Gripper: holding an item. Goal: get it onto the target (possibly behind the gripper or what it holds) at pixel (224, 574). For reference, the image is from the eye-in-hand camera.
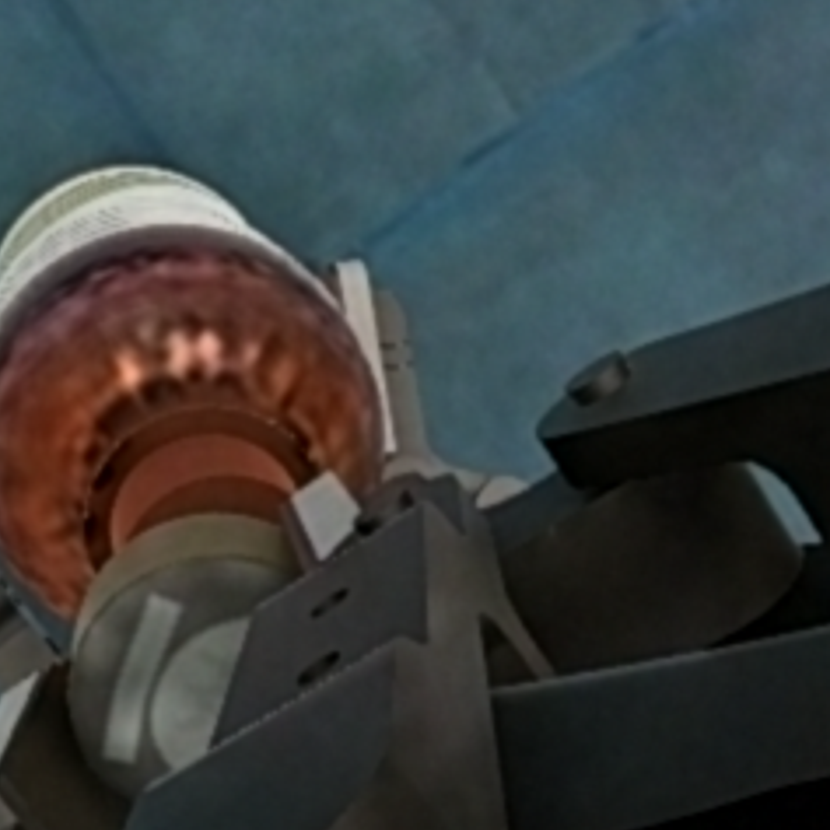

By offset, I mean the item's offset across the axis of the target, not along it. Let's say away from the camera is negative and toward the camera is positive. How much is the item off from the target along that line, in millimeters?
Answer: -1.7 mm
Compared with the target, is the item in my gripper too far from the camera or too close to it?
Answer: It's too far from the camera.
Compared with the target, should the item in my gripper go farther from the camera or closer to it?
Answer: It should go closer to the camera.
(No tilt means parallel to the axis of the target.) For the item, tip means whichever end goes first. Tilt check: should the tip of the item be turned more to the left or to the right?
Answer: left
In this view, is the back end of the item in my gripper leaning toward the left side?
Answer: Yes
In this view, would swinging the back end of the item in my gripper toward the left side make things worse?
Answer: Yes
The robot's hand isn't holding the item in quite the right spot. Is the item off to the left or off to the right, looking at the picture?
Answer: It's off to the left.
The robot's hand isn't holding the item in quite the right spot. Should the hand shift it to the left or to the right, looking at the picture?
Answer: It should shift it to the right.
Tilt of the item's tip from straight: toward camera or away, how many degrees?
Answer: Away, 11°
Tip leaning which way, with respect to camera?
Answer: Away from the camera.
